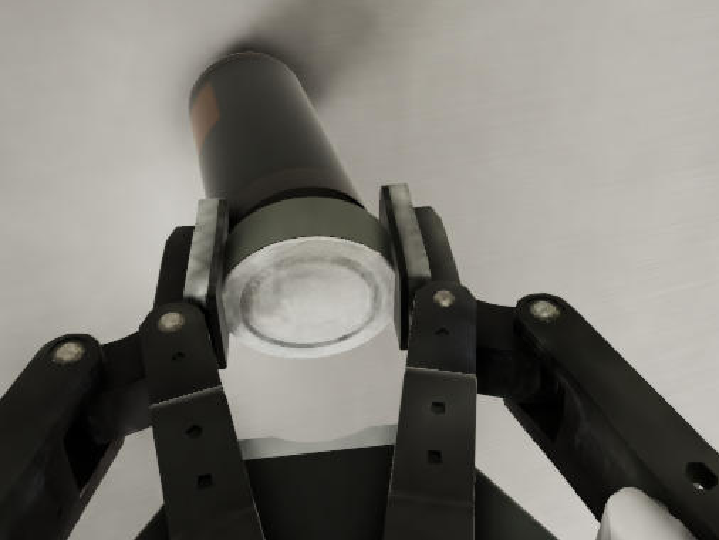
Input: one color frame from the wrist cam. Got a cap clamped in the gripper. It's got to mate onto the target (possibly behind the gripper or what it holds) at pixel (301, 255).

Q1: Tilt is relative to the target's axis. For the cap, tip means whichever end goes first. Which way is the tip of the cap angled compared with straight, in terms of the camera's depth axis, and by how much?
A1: Toward the camera, 7°
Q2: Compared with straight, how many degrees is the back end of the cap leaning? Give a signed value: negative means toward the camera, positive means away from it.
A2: +7°
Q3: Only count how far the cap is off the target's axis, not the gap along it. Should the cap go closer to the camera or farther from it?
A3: Farther
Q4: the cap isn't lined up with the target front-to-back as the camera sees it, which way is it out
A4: forward, toward the camera
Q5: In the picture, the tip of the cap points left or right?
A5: right
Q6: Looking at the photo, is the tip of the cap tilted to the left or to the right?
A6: To the right.
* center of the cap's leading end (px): (307, 260)
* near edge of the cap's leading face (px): (283, 200)
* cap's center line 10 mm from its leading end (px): (310, 293)
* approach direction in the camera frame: [-0.29, -0.47, 0.84]
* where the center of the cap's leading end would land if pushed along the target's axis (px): (298, 235)
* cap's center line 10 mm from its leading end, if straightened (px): (317, 286)
